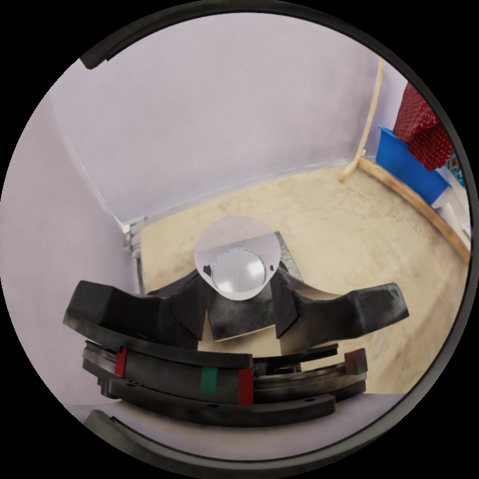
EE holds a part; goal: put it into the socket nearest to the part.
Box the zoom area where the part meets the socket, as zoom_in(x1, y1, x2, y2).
zoom_in(150, 210, 320, 380)
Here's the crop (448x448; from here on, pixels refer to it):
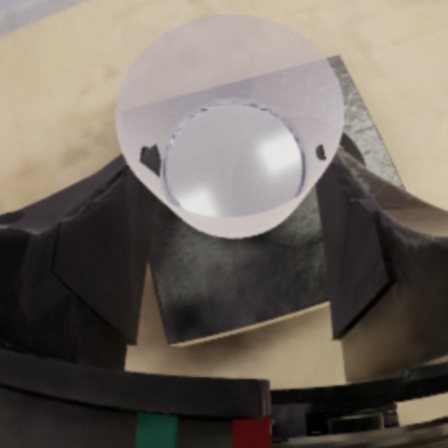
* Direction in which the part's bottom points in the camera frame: [0.03, 0.53, 0.85]
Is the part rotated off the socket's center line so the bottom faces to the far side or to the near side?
Far side
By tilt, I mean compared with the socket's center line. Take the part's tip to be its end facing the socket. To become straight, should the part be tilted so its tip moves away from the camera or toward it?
It should be tilted so its tip moves toward the camera.
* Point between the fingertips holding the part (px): [232, 135]
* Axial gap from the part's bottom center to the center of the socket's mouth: 18.8 mm
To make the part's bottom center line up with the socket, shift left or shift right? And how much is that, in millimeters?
Right, 24.4 mm
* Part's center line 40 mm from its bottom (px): [229, 113]
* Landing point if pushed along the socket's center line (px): [236, 184]
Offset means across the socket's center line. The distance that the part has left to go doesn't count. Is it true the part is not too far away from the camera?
Yes
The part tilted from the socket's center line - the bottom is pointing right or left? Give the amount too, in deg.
Left, 1 degree
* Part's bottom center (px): [234, 165]
